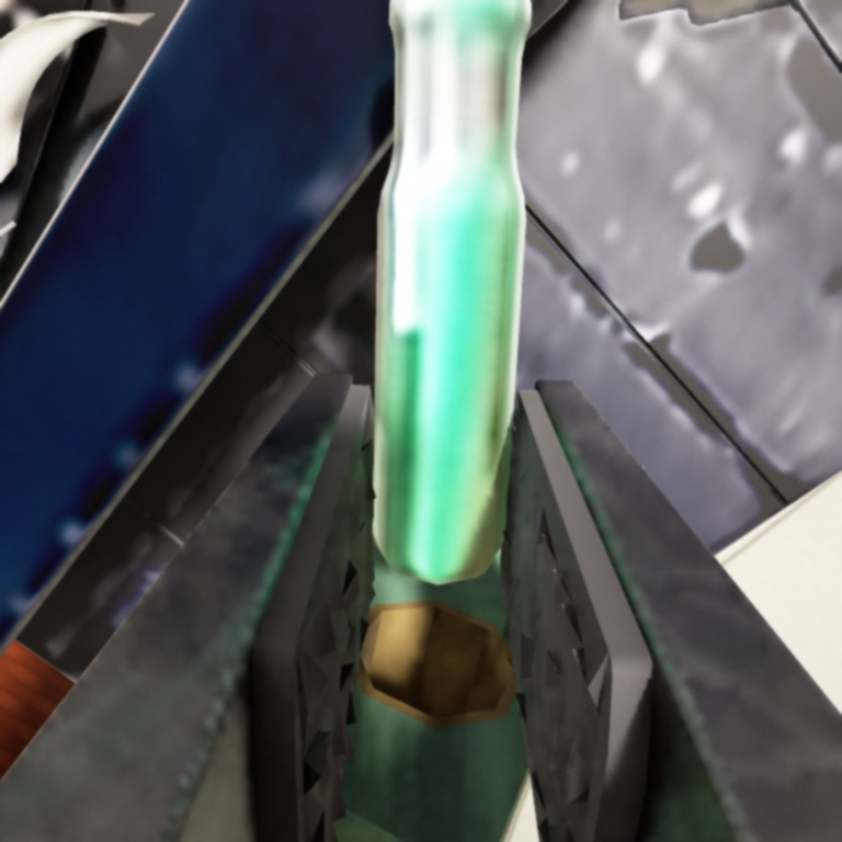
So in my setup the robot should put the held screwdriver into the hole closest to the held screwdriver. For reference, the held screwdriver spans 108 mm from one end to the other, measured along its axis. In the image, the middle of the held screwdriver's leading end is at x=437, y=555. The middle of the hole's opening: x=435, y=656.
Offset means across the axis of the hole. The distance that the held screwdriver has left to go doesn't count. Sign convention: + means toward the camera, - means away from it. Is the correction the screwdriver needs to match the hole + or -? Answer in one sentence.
The correction is -.

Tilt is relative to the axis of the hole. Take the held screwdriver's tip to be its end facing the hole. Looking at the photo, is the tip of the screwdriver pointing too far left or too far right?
It's pointing too far right.

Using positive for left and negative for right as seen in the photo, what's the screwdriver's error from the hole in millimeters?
+2 mm

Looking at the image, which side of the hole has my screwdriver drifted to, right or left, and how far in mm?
Left, 2 mm
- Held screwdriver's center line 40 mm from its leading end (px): x=454, y=163
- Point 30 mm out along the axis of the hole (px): x=492, y=427
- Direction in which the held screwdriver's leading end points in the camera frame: [-0.03, 0.93, 0.36]
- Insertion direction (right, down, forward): [-0.19, 0.91, 0.37]
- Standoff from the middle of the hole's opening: 15 mm
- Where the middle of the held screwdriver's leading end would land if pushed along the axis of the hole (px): x=412, y=662
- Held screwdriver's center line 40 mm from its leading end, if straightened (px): x=528, y=172
